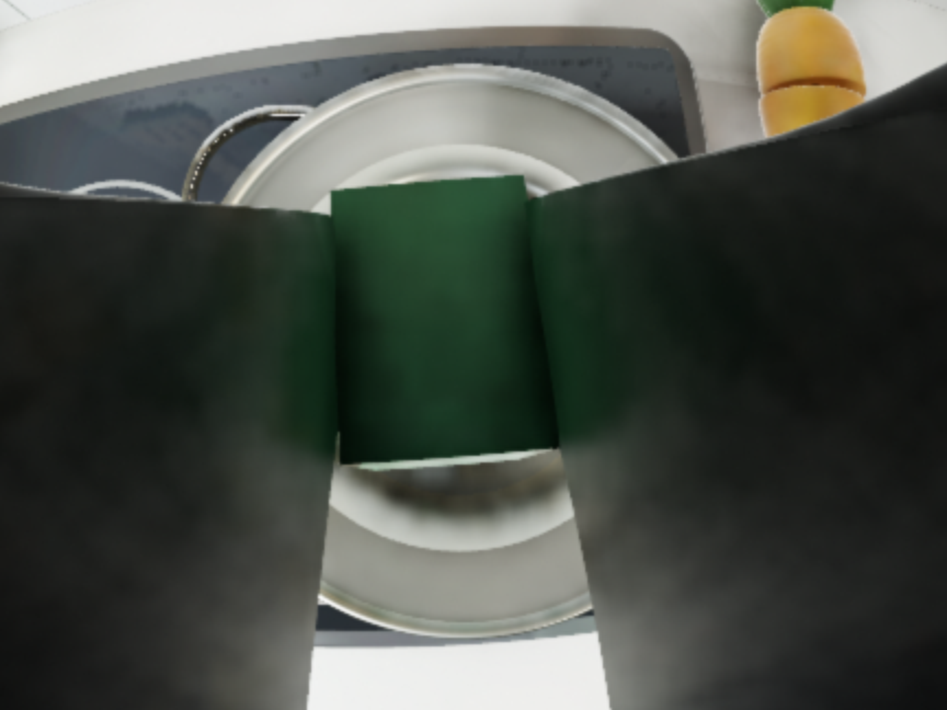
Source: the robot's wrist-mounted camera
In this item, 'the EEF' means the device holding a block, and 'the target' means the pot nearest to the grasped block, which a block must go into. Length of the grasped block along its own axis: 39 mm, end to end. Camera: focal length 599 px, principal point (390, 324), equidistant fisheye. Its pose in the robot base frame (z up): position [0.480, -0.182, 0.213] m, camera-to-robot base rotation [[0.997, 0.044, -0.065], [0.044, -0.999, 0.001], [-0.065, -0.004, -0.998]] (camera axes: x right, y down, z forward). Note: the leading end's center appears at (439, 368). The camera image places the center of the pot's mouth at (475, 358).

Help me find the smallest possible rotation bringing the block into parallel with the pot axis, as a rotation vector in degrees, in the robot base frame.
[15, 2, 0]

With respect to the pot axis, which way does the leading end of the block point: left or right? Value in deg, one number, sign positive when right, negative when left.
1

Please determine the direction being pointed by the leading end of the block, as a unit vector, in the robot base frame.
[0.03, -0.25, -0.97]

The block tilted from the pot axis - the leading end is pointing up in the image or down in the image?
down

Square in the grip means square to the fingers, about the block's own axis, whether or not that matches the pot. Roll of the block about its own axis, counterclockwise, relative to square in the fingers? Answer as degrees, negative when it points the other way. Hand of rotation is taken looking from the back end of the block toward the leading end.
1

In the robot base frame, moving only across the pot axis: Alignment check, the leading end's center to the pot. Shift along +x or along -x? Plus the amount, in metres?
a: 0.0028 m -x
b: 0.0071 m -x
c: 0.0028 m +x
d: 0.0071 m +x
d

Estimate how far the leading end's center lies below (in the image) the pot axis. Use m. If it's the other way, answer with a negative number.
0.0014

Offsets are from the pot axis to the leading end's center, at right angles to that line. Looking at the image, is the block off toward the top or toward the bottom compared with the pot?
It's off toward the bottom of the image.

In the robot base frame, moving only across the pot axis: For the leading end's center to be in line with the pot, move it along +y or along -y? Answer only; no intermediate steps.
+y

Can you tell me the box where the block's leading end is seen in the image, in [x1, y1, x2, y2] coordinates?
[364, 271, 518, 470]

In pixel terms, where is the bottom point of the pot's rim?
(468, 629)

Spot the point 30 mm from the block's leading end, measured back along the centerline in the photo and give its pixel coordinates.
(439, 327)

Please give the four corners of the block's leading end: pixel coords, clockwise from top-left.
(364, 282), (498, 271), (518, 459), (374, 470)

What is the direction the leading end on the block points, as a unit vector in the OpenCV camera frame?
[0.08, 0.26, 0.96]

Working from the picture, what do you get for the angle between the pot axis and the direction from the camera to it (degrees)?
5 degrees

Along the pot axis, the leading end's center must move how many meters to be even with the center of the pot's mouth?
Unclear from nearly end-on: probably 0.0040 to 0.0160 m. A look from the side would help.

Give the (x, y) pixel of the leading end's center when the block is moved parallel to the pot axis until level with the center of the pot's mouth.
(438, 366)

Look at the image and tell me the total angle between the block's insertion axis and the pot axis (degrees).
15 degrees
